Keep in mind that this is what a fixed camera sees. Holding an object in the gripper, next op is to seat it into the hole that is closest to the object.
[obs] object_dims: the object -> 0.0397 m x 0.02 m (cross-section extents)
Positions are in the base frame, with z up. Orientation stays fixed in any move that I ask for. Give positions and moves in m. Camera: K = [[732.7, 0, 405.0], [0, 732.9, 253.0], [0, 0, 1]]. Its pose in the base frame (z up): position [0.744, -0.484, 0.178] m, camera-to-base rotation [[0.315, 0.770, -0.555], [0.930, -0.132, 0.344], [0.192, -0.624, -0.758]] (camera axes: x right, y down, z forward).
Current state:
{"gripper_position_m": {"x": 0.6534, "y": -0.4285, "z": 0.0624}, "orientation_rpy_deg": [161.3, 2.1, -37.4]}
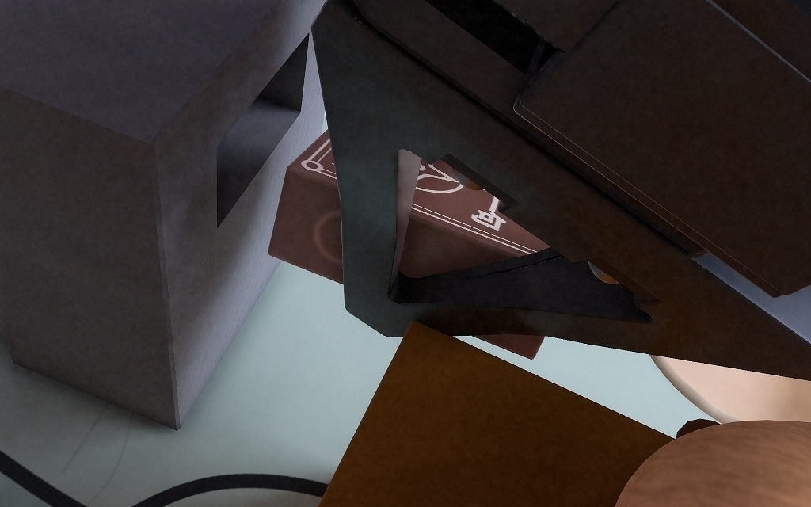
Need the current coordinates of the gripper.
{"x": 0.6534, "y": -0.4285, "z": 0.0624}
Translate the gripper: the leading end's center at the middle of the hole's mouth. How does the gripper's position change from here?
{"x": -0.0147, "y": -0.0071, "z": 0.0003}
